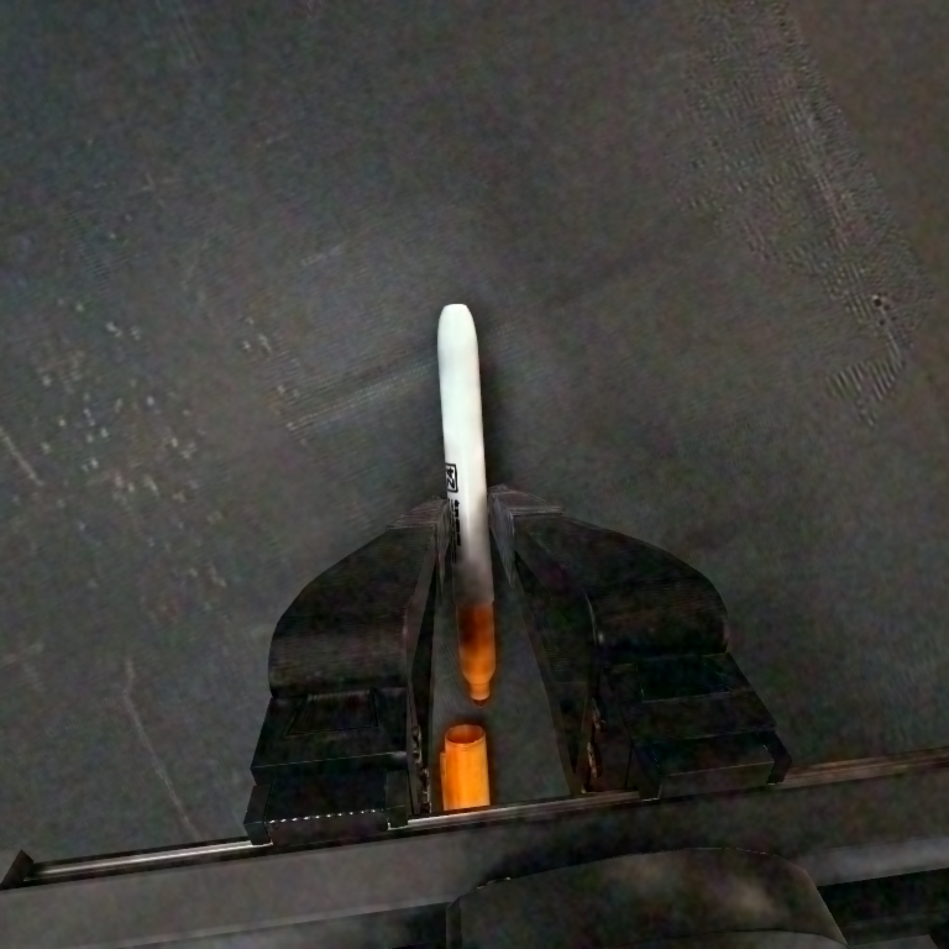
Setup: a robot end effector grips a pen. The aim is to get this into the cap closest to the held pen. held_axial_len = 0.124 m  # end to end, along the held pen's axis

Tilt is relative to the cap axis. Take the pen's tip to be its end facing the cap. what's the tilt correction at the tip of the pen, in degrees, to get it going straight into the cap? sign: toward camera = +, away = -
+11°
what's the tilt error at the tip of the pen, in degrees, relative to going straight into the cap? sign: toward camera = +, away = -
-11°
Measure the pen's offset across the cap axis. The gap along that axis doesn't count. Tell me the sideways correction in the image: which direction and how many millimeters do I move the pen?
Left, 6 mm
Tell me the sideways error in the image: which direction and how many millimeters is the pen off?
Right, 6 mm
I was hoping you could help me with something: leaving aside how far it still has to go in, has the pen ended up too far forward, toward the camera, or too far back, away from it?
forward
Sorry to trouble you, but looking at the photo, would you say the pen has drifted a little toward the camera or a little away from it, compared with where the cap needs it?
toward
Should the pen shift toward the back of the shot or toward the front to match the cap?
Toward the back
